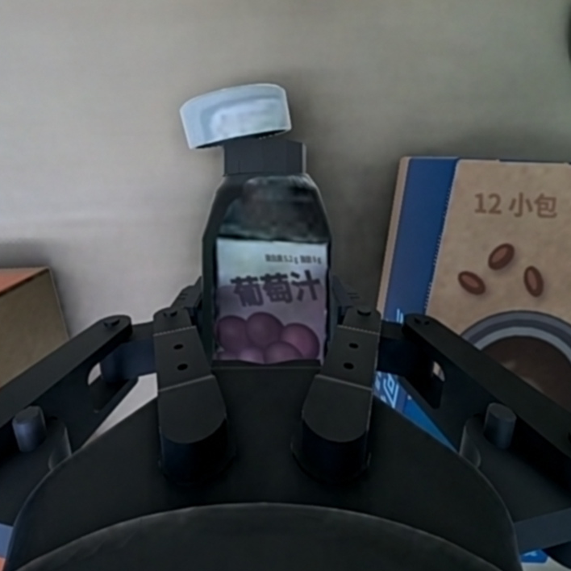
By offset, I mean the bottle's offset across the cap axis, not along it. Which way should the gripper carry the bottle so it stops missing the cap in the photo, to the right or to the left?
It should carry it to the left.

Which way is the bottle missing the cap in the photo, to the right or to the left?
It's missing it to the right.

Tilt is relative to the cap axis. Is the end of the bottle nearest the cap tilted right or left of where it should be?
right

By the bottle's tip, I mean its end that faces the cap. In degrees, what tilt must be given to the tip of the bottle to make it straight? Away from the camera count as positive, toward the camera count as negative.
-8°

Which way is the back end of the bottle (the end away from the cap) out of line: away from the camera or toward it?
Toward it
